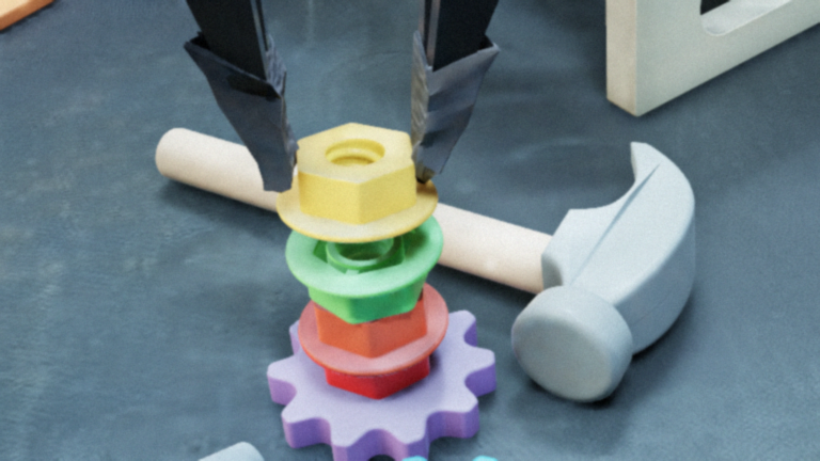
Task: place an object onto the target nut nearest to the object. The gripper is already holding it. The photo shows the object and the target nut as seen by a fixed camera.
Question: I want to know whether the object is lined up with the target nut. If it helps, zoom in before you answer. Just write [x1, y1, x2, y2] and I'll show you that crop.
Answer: [200, 90, 490, 380]
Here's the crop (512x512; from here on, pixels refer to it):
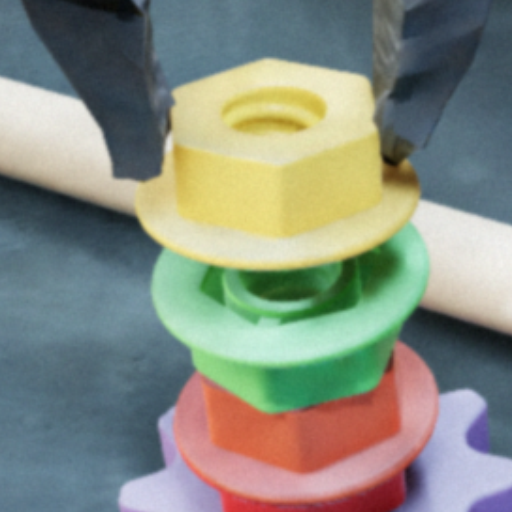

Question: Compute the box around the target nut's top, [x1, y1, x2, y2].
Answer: [151, 181, 428, 359]

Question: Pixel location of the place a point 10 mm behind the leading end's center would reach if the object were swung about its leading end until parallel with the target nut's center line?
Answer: [269, 133]

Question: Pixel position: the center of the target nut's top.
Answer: [289, 267]

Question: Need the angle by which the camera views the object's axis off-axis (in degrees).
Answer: 61

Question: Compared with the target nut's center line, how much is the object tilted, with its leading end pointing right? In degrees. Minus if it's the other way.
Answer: -4

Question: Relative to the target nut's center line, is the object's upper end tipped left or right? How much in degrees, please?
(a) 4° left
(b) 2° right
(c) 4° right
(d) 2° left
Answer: c

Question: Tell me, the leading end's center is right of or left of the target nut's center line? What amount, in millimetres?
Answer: 0.3 mm left

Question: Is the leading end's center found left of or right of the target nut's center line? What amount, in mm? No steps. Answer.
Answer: 0.3 mm left

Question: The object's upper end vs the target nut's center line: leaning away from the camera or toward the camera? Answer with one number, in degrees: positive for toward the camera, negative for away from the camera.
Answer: -8

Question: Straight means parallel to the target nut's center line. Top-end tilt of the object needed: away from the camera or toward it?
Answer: The top end needs tilting 8° toward the camera.

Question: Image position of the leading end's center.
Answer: [278, 200]

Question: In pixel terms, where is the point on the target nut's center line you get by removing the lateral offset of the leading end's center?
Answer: [280, 198]

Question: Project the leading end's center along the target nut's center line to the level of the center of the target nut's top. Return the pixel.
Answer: [287, 269]

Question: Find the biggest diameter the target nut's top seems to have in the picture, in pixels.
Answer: 280

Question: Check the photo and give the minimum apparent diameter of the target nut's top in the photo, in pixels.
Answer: 175

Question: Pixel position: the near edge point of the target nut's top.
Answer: [301, 358]

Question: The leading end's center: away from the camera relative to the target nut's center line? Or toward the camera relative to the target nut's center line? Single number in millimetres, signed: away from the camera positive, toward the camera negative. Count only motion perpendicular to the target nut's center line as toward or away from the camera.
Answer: -0.3
